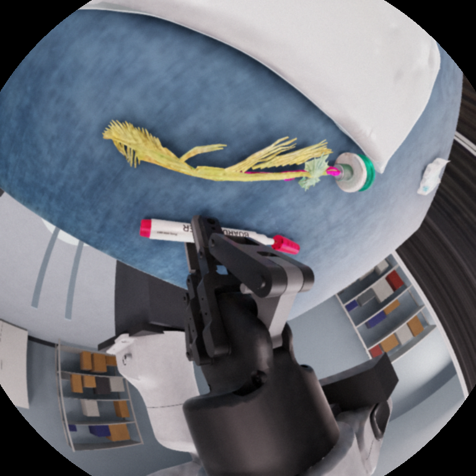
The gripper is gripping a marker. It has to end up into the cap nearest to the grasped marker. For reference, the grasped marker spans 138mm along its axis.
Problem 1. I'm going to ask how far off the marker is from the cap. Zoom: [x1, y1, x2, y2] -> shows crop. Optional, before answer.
[220, 210, 320, 310]
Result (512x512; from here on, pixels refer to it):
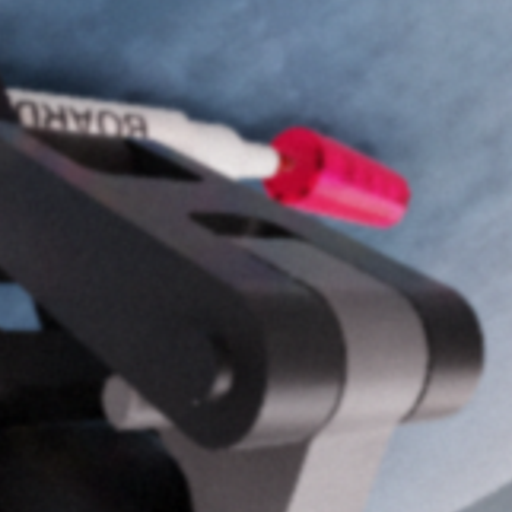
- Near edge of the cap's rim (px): [314, 173]
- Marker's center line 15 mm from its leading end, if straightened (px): [249, 148]
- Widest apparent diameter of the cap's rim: 60 px
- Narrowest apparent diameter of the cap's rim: 46 px
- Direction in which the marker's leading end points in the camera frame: [0.85, 0.09, 0.51]
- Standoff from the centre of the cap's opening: 0.3 mm
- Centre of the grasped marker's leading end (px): [293, 164]
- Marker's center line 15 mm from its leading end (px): [239, 158]
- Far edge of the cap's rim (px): [270, 157]
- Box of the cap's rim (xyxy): [268, 136, 316, 194]
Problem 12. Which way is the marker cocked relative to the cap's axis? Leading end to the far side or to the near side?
Near side
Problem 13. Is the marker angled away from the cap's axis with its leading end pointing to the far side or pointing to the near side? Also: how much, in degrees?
7° to the near side
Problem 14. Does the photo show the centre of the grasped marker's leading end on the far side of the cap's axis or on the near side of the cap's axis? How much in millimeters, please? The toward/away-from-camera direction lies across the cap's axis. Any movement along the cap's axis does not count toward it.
0.5 mm to the near side
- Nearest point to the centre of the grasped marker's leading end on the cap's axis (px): [290, 165]
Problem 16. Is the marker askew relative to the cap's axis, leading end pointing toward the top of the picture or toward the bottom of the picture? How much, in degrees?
10° up
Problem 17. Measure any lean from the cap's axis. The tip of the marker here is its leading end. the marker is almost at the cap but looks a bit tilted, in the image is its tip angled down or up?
its tip is angled up.
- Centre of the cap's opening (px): [291, 165]
